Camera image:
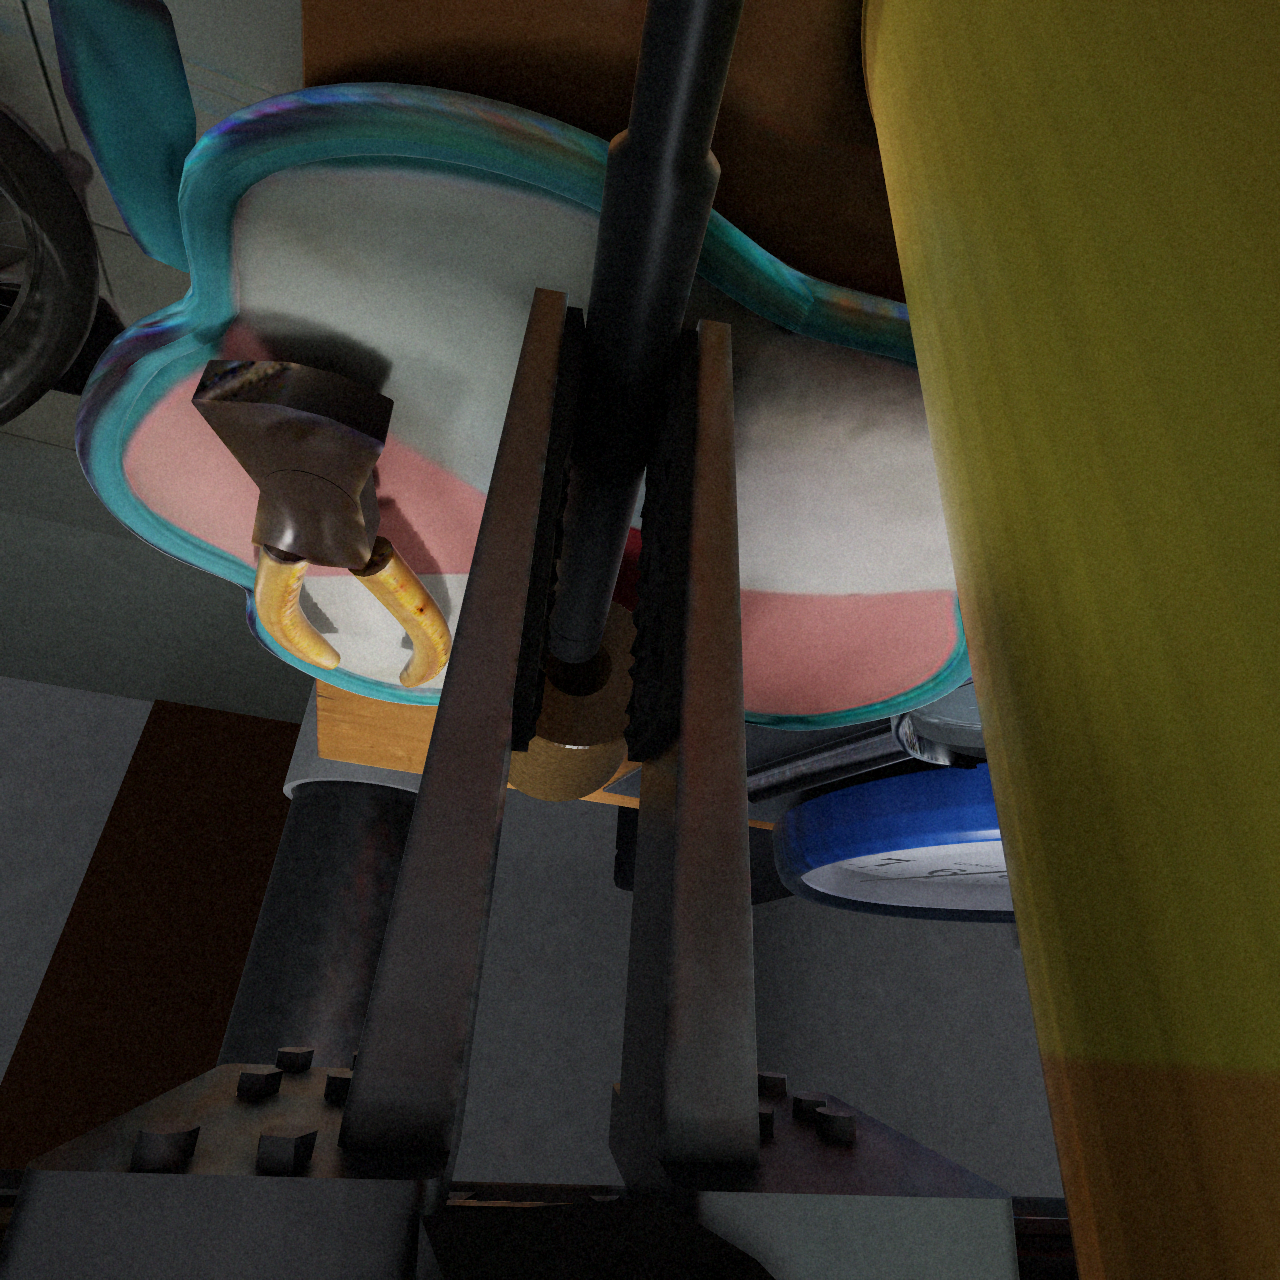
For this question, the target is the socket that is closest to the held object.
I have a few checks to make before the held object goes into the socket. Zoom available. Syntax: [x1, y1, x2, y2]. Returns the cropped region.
[460, 550, 700, 790]
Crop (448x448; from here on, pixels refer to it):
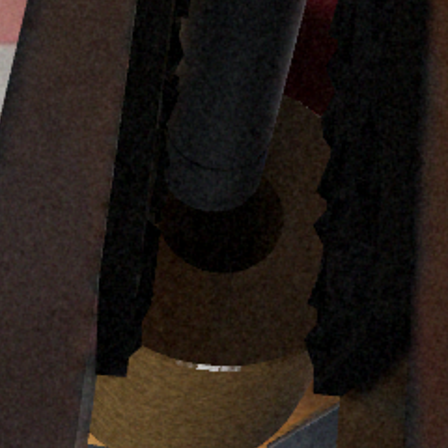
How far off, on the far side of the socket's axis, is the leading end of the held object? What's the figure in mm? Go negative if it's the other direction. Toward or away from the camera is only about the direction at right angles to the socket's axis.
1.5
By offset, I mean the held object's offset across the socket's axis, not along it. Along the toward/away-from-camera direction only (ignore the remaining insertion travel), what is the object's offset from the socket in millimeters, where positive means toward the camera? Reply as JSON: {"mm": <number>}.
{"mm": -1.5}
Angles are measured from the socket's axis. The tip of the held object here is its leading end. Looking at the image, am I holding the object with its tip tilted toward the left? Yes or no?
No
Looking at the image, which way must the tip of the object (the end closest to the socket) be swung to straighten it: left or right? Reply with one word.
left
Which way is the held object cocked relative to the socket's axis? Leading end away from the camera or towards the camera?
Towards
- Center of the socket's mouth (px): (220,214)
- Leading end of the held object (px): (211,169)
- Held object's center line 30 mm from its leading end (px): (240,15)
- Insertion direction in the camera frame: [-0.20, 0.45, 0.87]
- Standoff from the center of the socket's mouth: 7.7 mm
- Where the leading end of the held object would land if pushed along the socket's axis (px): (203,198)
